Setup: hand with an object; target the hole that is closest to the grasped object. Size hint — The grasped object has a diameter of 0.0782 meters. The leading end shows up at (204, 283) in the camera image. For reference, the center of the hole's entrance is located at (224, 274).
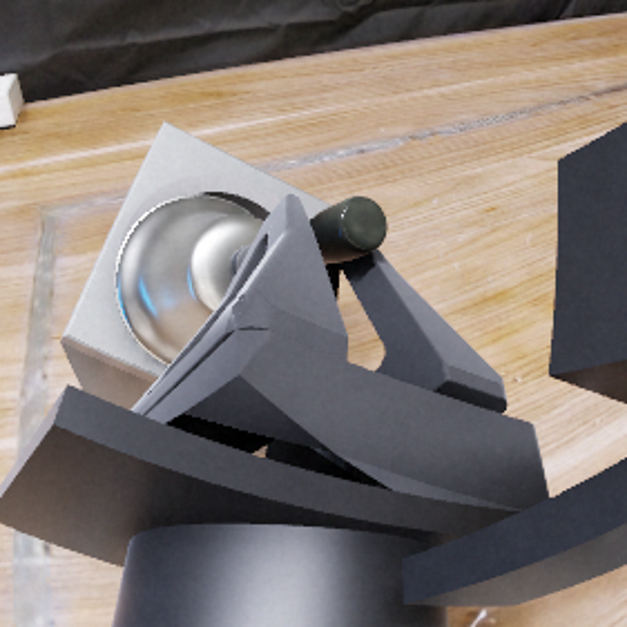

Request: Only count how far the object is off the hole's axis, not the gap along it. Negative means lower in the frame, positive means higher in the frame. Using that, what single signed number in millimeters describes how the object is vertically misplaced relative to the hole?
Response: -7 mm

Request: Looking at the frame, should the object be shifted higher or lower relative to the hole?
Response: Higher

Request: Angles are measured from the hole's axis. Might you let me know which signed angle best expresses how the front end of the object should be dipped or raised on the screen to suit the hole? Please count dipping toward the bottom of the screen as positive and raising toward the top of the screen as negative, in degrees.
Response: +5°

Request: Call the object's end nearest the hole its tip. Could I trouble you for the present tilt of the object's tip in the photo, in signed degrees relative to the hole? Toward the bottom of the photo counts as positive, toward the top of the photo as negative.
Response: -5°

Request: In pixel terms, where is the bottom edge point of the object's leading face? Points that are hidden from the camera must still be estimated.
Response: (199, 374)

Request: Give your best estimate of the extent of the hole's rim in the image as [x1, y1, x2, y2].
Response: [137, 191, 303, 361]

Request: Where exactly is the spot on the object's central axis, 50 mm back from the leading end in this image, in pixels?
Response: (246, 268)

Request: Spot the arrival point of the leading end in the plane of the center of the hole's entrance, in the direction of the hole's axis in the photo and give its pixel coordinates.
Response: (200, 286)

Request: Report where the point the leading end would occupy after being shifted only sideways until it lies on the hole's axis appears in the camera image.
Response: (229, 271)
